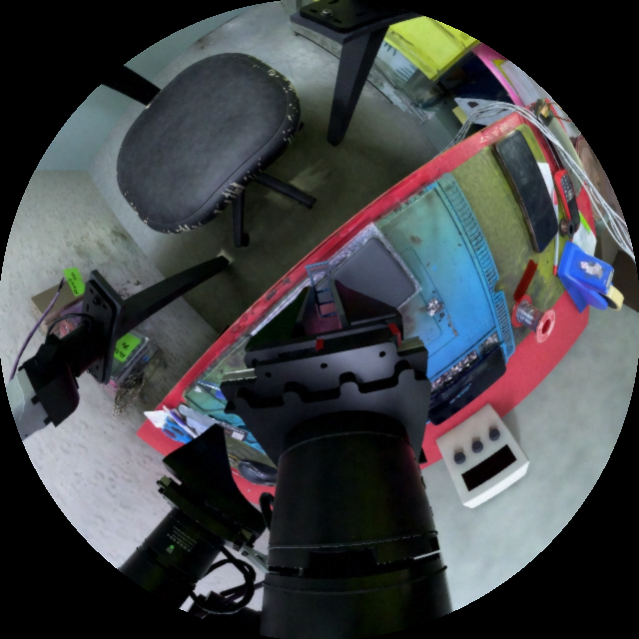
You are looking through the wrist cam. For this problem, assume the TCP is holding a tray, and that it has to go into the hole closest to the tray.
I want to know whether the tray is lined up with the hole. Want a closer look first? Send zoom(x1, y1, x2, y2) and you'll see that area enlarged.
zoom(280, 250, 390, 360)
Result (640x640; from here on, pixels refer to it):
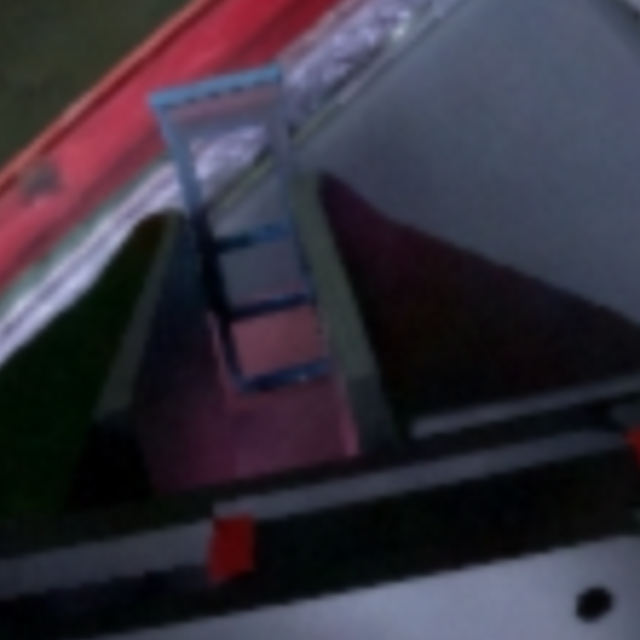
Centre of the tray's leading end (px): (287, 381)
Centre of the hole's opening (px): (299, 377)
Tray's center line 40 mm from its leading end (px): (217, 95)
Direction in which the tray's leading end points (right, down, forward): [0.23, 0.87, 0.45]

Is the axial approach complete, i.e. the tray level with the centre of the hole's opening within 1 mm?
Yes
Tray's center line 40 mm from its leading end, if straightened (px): (187, 101)
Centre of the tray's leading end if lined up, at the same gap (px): (297, 372)
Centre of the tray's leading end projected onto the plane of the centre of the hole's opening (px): (288, 386)

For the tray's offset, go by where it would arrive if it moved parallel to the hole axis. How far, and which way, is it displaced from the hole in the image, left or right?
1.8 mm left

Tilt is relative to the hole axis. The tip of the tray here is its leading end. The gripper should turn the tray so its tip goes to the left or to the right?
So the tip goes to the right.

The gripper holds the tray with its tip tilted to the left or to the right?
The tip is tilted to the left.

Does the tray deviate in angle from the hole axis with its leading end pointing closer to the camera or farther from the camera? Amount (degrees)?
Farther, 3°
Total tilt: 6°
